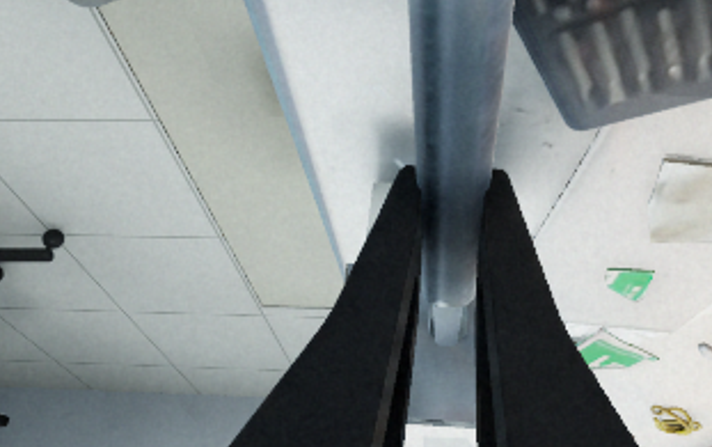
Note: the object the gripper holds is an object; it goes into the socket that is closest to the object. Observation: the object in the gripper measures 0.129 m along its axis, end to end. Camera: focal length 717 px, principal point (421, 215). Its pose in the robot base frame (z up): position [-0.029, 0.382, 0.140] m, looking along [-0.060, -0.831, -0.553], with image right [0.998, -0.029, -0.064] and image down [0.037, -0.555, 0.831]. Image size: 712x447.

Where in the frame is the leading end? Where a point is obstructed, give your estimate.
(446, 336)
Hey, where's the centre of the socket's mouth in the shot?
(448, 320)
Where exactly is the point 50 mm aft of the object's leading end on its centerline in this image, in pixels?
(450, 243)
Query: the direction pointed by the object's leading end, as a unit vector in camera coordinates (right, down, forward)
[0.02, 0.47, 0.88]
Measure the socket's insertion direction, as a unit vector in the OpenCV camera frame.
[0.04, 0.32, 0.95]
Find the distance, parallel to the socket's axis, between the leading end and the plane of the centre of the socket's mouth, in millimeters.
Hard to tell when looking along the axis: about 0 to 19 mm. A side view would settle it.
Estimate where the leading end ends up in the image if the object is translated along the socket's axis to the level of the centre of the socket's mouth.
(447, 344)
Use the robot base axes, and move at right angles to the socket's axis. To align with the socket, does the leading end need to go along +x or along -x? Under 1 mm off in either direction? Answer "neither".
neither
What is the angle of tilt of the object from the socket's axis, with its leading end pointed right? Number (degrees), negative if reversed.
-2
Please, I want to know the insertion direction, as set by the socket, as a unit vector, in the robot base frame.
[0.00, -0.96, -0.26]
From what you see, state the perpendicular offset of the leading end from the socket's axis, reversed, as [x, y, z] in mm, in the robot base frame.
[0.0, 1.6, -5.8]
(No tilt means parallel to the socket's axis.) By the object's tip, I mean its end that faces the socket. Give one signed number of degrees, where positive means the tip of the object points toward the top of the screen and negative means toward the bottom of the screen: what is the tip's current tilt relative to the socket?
-10
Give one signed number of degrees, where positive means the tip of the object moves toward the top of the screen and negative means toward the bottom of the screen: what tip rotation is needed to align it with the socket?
10
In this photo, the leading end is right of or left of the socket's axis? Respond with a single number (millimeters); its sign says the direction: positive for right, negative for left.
-0.3
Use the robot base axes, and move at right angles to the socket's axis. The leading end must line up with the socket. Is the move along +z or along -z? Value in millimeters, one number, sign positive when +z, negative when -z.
-5.8
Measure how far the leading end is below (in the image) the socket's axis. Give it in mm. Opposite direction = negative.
6.0
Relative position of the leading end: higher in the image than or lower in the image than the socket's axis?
lower
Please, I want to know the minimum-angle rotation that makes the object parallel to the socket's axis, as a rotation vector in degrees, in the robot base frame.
[10, 0, 1]
